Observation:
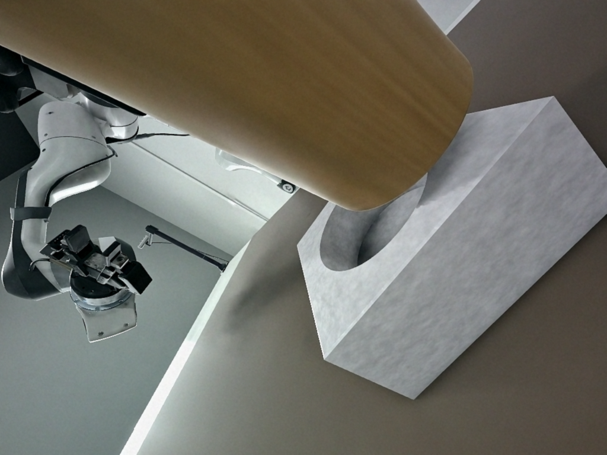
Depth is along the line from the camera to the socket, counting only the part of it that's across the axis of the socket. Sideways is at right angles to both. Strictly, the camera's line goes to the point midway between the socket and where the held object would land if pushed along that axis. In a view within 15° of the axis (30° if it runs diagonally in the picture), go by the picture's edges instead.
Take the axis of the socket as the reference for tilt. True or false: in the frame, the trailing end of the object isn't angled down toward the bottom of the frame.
False

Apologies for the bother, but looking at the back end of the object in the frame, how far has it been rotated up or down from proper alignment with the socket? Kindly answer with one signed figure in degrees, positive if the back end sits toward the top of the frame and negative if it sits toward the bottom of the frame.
-6.2°

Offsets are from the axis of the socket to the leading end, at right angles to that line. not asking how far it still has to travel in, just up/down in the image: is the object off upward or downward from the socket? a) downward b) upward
b

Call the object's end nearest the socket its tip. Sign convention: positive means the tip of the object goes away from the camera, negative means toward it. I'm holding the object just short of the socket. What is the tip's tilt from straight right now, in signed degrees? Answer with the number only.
12.1

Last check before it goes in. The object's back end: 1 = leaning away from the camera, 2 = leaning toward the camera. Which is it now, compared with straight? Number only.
2

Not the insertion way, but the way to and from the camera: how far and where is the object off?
8.6 mm too close to the camera
